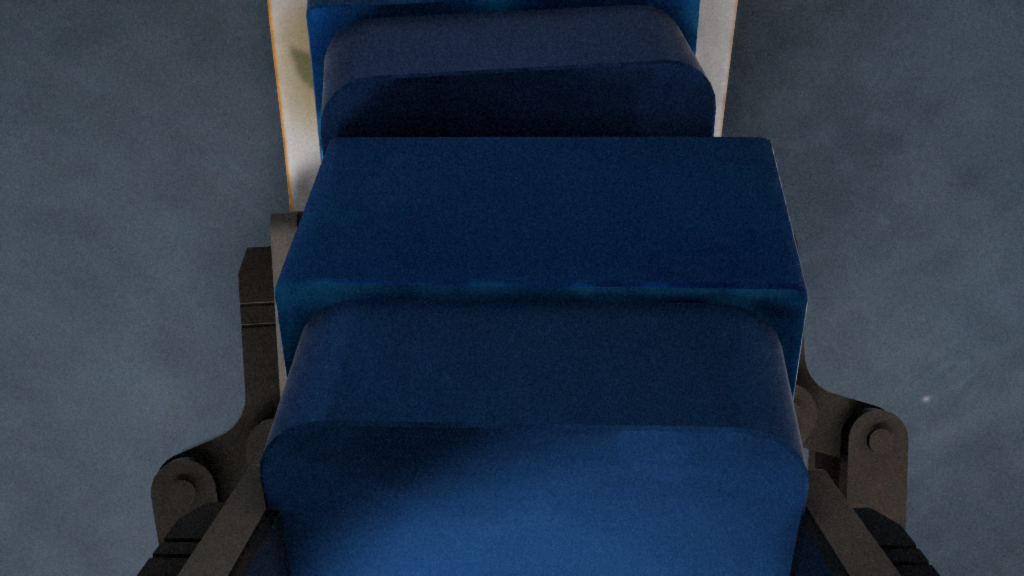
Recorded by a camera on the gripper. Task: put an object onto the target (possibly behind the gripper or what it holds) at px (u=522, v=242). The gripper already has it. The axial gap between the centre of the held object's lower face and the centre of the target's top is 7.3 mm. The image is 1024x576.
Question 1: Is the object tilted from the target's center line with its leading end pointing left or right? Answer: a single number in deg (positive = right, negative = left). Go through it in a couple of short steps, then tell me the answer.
Leading end at (548, 318)
50 mm back along its center line: (537, 556)
If it were straight, that would be at (600, 550)
The difference has a component of 62.8 px left
At about 8.08 px/mm, that's 62.8 / 8.08 = 7.8 mm
Its tail end leans asin(7.8 / 50) = 9° that way, so its leading end points right
=> +9

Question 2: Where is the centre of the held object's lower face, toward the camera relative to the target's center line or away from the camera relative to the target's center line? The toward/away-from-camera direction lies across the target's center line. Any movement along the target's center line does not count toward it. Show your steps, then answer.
Leading end at (548, 318), target at (522, 242)
Gap along the axis ≈ 7.3 mm
Pushed straight on, it lands at (543, 292)
Its miss has a component of 53.1 px away from the camera
Scale that way ≈ 5.22 px/mm
Offset = 53.1 / 5.22 = 10.2 mm
=> Away

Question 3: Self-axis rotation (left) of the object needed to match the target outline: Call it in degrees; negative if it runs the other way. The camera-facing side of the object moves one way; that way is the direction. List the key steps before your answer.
Across its leading end, its midline runs from (347, 316) to (753, 321)
Matched to the target, that would run from (347, 314) to (753, 322)
So it's rolled about 1° left
=> -1

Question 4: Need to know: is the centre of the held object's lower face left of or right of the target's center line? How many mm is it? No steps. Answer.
Right, 1.6 mm

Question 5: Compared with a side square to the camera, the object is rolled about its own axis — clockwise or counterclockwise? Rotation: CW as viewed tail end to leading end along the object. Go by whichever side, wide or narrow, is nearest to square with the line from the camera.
Counterclockwise
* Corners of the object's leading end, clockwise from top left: (325, 135), (773, 136), (736, 473), (366, 466)
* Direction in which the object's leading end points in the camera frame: [0.05, -0.57, 0.82]
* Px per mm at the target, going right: 6.4
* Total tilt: 9°
